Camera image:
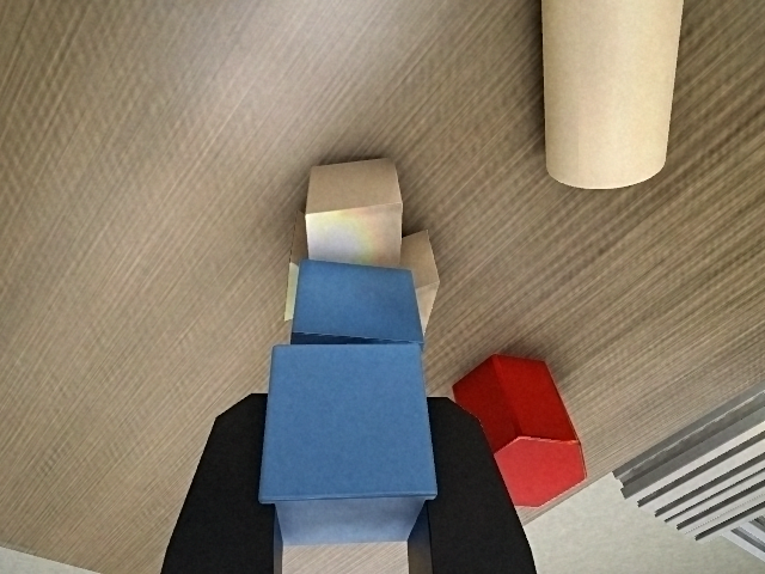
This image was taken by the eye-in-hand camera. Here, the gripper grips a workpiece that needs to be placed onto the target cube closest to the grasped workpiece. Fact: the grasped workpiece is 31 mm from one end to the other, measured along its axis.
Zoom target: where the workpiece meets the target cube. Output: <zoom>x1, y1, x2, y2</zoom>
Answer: <zoom>200, 214, 560, 574</zoom>
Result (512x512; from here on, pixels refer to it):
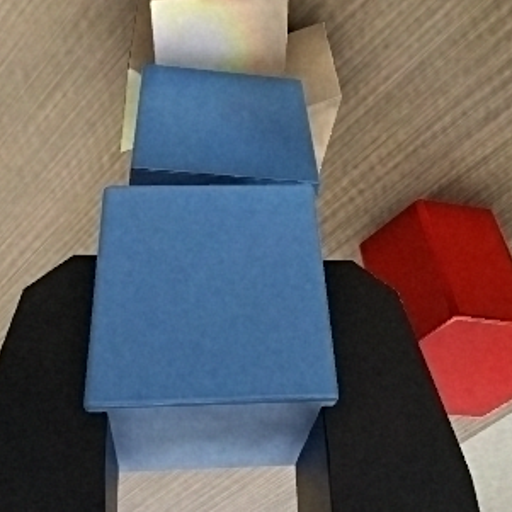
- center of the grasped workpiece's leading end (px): (208, 234)
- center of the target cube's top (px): (215, 241)
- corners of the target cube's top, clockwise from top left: (129, 166), (322, 183), (288, 305), (118, 294)
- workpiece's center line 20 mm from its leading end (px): (209, 359)
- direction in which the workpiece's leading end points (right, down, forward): [-0.05, -0.77, 0.64]
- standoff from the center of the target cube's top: 5.1 mm
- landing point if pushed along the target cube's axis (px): (208, 212)
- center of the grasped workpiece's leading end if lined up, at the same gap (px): (215, 264)

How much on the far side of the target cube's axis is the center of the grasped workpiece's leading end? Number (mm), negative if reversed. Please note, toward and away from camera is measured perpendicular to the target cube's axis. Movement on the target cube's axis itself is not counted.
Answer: -6.9

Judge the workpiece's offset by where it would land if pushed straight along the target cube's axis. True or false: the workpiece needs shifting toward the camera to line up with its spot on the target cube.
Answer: False

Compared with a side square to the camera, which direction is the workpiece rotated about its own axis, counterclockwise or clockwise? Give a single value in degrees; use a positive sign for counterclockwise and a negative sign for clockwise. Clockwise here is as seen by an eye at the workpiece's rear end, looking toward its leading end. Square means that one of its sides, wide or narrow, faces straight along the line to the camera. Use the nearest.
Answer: -1.3

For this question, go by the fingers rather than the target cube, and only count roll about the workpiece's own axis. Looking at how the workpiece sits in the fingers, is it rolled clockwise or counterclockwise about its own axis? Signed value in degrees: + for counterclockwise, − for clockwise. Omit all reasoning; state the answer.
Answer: 1.2

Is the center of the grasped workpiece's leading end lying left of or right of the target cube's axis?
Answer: left

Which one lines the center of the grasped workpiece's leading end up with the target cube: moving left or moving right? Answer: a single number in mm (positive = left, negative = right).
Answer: -1.2

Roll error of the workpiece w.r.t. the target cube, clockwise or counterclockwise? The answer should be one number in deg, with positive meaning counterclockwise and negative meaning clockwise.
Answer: 6.1

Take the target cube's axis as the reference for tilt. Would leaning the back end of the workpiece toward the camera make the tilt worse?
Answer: No

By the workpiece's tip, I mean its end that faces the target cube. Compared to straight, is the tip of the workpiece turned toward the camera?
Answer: Yes
